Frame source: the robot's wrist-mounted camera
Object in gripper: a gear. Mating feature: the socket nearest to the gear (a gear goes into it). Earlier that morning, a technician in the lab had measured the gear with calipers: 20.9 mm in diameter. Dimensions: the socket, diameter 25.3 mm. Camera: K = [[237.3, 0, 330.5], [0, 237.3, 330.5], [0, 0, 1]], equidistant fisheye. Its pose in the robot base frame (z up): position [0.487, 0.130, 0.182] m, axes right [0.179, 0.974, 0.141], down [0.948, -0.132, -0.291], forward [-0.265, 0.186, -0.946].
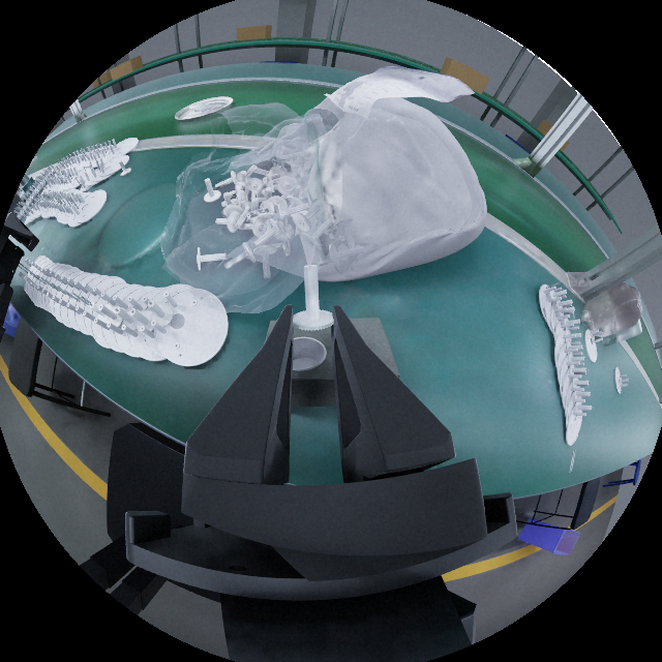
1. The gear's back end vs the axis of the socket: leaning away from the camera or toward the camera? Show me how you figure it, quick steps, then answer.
If it were straight, the gear would be seen about 54° from end-on
It's seen about 65° from end-on
Its back end leans 65 - 54 = 11° away from the camera, so its leading end points toward the camera
=> away
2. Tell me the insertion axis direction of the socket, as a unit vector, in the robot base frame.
[0.58, 0.00, -0.81]
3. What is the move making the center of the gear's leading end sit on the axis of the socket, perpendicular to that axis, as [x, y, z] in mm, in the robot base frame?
[-5.4, -6.3, -3.9]
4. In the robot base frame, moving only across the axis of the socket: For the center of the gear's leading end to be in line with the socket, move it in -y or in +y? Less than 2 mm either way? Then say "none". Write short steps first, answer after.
Move right ≈ -7.0 mm, along [0.09, 0.99, 0.06]
Move away from the camera ≈ 6.0 mm, along [-0.81, 0.11, -0.58]
y: -7.0 × 0.99 + 6.0 × 0.11 = -6.3 mm
=> -y
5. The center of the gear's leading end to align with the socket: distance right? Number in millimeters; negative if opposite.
-7.0
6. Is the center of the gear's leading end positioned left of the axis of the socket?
no
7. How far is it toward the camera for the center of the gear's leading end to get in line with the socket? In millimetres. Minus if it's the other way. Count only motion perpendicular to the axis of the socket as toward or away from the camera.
-6.0
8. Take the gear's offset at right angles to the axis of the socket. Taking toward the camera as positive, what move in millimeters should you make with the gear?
-6.0 mm
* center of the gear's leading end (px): [313, 323]
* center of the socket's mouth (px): [301, 352]
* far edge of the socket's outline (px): [301, 338]
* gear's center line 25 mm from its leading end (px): [310, 271]
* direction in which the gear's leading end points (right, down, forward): [0.02, 0.89, 0.45]
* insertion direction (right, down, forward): [-0.01, 0.79, 0.61]
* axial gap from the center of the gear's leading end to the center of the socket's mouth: 23.8 mm
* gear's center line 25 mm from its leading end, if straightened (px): [311, 274]
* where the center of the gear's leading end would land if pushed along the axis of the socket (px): [315, 359]
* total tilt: 11°
